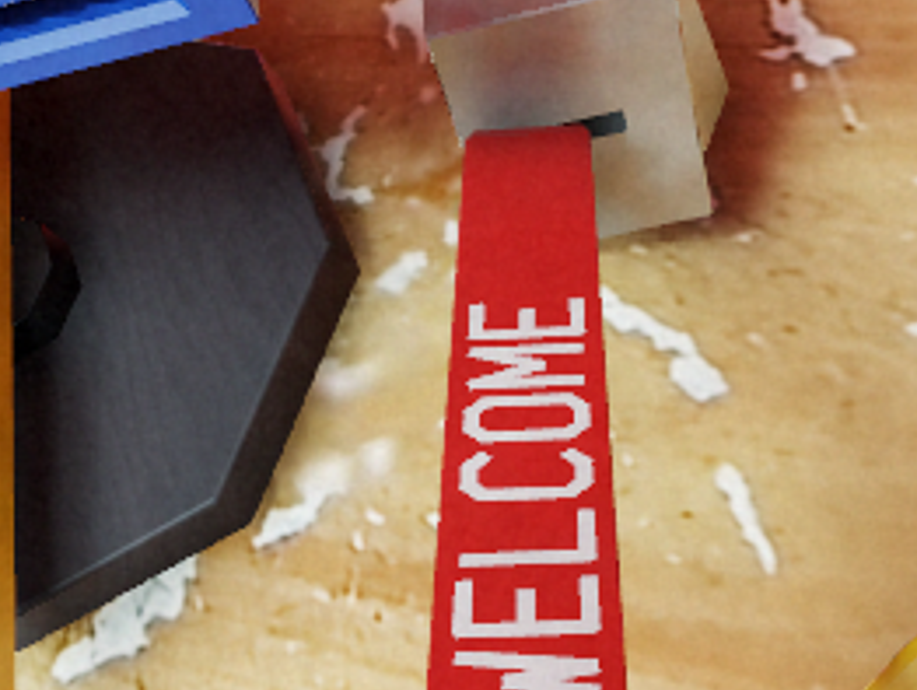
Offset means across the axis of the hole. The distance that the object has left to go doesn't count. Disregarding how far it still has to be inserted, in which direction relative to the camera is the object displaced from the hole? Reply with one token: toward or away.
toward

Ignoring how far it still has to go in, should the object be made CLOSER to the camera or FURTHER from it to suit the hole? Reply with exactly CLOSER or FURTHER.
FURTHER

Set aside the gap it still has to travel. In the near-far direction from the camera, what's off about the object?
It's too near the camera.

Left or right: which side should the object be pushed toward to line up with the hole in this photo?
right

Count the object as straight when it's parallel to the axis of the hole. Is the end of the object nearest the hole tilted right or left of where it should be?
right

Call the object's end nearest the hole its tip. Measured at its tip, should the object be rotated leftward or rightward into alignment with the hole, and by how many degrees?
Leftward, 3°

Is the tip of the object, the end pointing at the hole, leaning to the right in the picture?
Yes

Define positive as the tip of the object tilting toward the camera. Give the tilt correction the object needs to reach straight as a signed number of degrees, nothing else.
12

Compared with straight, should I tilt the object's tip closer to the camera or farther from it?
Closer to the camera.

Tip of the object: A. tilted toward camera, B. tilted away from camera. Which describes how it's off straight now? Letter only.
B

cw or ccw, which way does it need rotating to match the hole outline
ccw

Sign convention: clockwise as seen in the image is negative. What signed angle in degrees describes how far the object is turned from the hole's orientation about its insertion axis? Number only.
-9

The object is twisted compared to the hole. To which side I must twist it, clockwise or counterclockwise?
Counterclockwise
